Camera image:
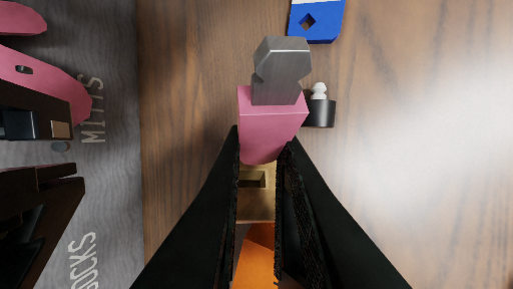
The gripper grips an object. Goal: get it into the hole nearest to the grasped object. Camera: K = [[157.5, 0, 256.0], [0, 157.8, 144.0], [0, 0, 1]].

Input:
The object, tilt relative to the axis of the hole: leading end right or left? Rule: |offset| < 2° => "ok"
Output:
ok

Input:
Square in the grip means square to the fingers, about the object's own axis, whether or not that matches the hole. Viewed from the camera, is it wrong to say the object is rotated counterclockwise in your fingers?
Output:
No

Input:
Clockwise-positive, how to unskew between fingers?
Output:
+8°

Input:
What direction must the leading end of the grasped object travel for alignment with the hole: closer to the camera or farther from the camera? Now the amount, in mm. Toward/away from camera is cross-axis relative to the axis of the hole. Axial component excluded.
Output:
closer, 3.6 mm

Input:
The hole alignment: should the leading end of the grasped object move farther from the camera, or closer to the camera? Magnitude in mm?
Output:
closer, 3.6 mm

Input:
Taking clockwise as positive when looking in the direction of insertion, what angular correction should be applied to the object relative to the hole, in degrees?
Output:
5°

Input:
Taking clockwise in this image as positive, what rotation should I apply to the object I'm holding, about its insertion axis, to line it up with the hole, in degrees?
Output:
+5°

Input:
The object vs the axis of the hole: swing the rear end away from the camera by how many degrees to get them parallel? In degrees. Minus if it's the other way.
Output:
3

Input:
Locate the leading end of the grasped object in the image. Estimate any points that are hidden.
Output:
(256, 155)

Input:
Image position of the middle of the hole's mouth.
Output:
(250, 178)

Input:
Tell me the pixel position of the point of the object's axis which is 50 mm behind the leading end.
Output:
(277, 79)

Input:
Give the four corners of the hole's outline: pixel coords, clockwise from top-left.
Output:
(235, 170), (264, 170), (265, 187), (234, 187)

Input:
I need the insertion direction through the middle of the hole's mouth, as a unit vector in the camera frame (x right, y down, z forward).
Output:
[-0.12, 0.48, 0.87]

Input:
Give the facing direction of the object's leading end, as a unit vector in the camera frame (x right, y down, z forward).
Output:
[-0.10, 0.44, 0.89]

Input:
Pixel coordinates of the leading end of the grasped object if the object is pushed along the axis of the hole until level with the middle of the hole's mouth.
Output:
(251, 173)
